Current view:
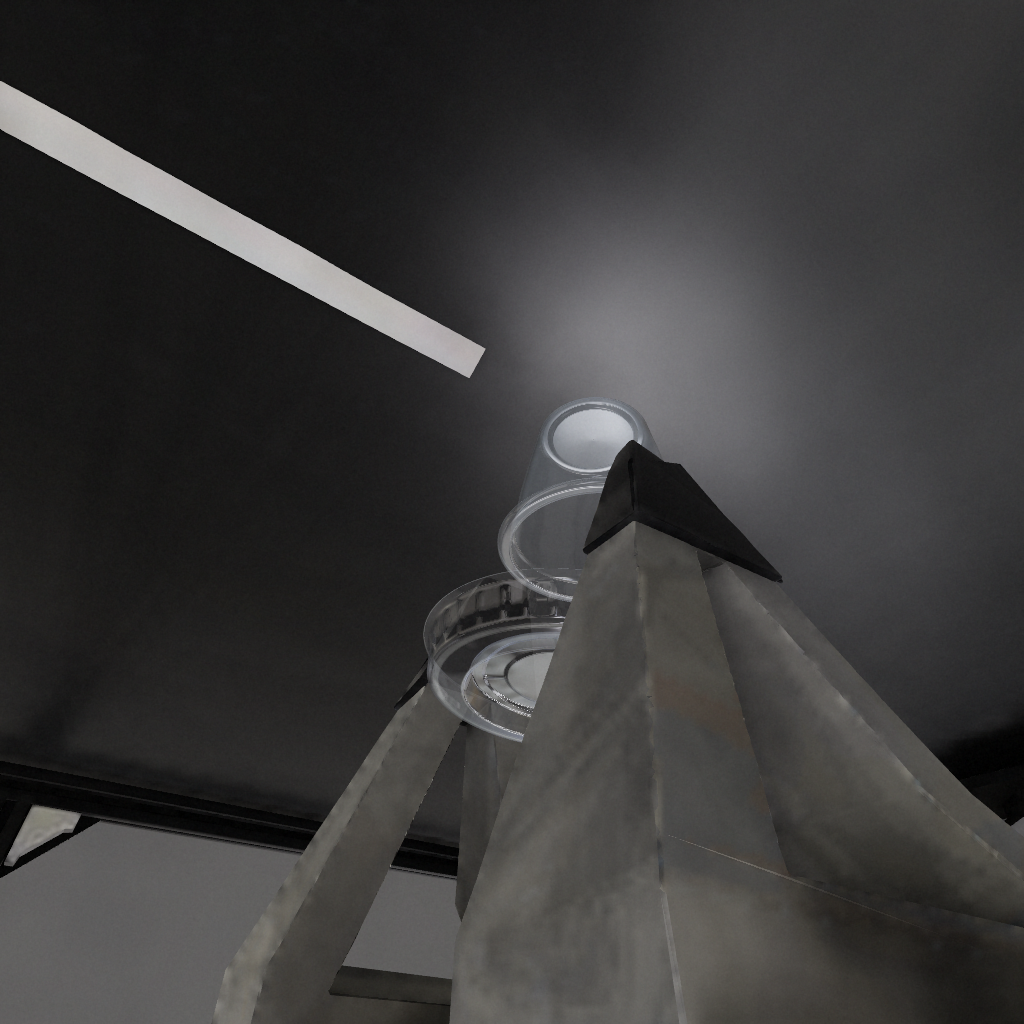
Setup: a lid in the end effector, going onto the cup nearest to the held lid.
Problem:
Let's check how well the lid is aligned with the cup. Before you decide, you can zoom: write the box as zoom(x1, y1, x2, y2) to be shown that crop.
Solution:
zoom(270, 310, 810, 850)
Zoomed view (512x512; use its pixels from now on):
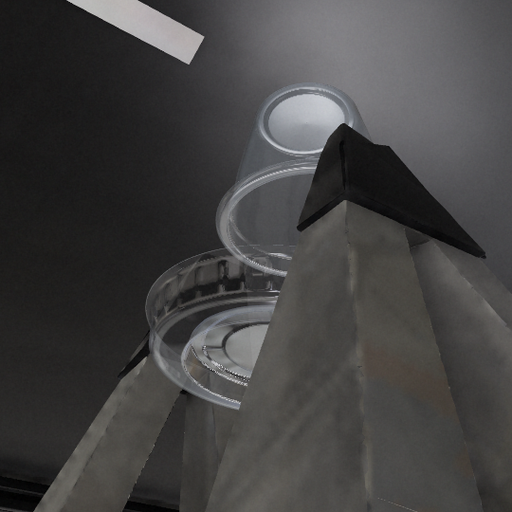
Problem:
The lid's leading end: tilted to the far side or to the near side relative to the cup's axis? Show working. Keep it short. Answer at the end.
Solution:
If it were straight, the lid would be seen about 63° from end-on
It's seen about 61° from end-on
Its back end leans 63 - 61 = 2° to the near side, so its leading end points to the far side
So: Far side
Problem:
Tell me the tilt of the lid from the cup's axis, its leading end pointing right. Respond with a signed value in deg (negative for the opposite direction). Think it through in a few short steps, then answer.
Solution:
Leading end at (280, 326)
10 mm back along its center line: (277, 381)
If it were straight, that would be at (280, 382)
The difference has a component of 3.4 px left
At about 6.17 px/mm, that's 3.4 / 6.17 = 0.6 mm
Its back end leans asin(0.6 / 10) = 3° that way, so its leading end points right
So: 3
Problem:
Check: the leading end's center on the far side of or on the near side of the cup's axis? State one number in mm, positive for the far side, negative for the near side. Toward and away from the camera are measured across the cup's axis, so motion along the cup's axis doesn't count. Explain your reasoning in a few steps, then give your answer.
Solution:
Leading end at (280, 326), cup at (311, 229)
Gap along the axis ≈ 31.9 mm
Pushed straight on, it lands at (278, 186)
Its miss has a component of 44.1 px to the near side
Scale that way ≈ 2.86 px/mm
Offset = 44.1 / 2.86 = 15.4 mm
So: -15.4
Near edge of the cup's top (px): (311, 163)
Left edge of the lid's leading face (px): (147, 321)
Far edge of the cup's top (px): (311, 281)
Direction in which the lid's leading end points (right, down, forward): [0.10, -0.74, 0.66]
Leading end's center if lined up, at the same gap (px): (318, 364)
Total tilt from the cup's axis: 4°
